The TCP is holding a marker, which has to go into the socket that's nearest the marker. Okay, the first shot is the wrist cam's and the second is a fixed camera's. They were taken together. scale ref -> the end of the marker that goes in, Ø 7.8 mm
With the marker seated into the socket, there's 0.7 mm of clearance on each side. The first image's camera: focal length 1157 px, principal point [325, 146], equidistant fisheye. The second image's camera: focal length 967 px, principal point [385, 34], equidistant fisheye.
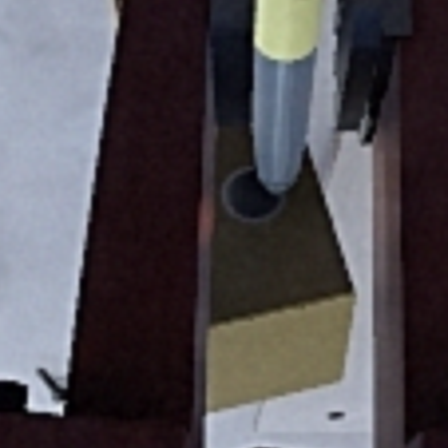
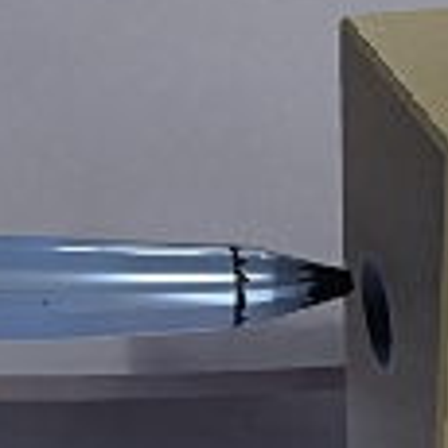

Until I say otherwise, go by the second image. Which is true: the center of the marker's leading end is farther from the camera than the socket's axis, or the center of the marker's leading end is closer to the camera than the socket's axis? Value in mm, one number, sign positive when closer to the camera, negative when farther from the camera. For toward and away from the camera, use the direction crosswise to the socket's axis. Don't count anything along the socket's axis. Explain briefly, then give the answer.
The second image: leading end at [349, 281], socket at [375, 312]
The first image: leading end at [276, 190], socket at [254, 194]
Let g be the gap along the axis, d the offset away from the second image's camera, and s the offset downward in the second image
s ≈ -2.9 mm
In the second image it looks 1.8 mm out along the axis: 0.98 g + 0.22 d = 1.8
In the first image it looks 3.8 mm across the axis (right is positive): 0.67 d - 0.75 s = 3.8
Solving: g = 1.3 mm, d = 2.4 mm
=> -2.4
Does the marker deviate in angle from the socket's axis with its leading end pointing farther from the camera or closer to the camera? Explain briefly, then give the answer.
If it were straight, the marker would be seen about 79° from end-on
It's seen about 74° from end-on
Its rear end leans 79 - 74 = 5° closer to the camera, so its leading end points farther from the camera
=> Farther
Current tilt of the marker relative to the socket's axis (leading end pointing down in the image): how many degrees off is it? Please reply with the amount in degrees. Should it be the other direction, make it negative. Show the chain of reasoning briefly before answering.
Leading end at [349, 281]
20 mm back along its center line: [112, 288]
If it were straight, that would be at [114, 310]
The difference has a component of 21.3 px up in the image
At about 12.07 px/mm, that's 21.3 / 12.07 = 1.8 mm
Its rear end leans asin(1.8 / 20) = 5° that way, so its leading end points down in the image
=> 5
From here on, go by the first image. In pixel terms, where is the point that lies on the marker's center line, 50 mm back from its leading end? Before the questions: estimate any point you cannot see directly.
[285, 37]
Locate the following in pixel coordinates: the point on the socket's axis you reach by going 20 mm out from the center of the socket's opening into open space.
[253, 129]
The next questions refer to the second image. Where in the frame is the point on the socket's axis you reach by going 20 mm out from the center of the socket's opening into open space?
[133, 344]
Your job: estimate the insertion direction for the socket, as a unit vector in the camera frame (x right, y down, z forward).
[0.96, -0.08, 0.26]
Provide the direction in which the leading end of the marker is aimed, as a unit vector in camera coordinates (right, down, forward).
[0.95, 0.03, 0.31]
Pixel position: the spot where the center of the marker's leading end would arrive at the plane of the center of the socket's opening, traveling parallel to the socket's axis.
[364, 279]
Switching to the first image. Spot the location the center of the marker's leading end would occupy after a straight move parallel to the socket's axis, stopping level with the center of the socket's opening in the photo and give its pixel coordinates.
[276, 194]
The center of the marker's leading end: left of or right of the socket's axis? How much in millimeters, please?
Right, 3.8 mm
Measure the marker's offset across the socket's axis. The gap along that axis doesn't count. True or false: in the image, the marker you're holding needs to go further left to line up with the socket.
True
